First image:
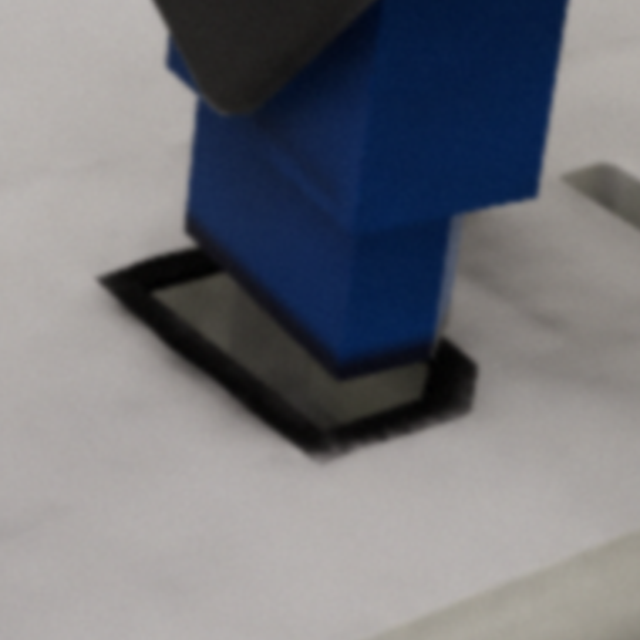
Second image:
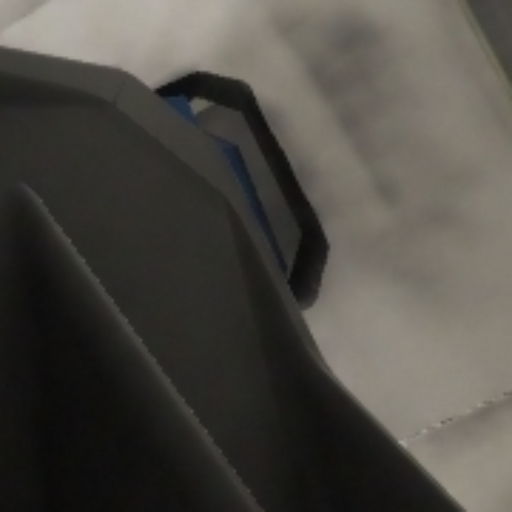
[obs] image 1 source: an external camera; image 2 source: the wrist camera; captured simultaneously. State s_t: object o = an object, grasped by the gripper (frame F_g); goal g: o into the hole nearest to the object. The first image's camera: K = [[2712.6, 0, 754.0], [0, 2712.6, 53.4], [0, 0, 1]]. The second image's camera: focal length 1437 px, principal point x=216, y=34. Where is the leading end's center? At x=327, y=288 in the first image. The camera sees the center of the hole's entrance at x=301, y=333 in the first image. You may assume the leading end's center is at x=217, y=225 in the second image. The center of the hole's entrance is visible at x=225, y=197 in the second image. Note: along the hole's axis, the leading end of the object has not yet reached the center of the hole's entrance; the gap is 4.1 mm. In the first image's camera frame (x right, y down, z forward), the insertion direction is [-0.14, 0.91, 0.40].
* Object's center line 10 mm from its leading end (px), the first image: x=347, y=132
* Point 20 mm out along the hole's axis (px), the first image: x=327, y=17
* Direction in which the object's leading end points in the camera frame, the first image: [-0.17, 0.90, 0.40]
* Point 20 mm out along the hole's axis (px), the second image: x=125, y=222
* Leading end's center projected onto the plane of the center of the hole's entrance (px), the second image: x=235, y=220
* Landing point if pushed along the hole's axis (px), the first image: x=322, y=350
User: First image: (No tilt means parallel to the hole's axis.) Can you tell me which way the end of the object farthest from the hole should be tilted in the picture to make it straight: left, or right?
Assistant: Left
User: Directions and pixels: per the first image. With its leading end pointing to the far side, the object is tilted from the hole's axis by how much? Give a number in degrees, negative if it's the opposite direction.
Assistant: 1
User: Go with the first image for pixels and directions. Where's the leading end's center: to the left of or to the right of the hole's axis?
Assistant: Right
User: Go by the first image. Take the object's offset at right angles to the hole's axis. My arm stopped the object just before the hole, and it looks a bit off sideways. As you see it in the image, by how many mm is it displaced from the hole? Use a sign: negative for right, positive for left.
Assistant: -1.3 mm
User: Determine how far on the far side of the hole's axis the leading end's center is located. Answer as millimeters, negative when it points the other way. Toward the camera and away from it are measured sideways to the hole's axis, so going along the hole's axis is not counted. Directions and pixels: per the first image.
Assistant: -1.8
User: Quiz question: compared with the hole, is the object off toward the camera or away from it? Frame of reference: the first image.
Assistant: Toward it
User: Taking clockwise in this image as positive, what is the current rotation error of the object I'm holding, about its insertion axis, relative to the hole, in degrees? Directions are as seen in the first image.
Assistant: +5°
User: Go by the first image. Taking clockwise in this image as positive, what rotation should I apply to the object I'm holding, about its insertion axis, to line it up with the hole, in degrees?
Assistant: -5°
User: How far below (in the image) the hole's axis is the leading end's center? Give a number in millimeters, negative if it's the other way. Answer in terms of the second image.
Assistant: 2.2
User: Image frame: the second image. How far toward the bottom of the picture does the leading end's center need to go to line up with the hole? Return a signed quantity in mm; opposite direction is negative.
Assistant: -2.2
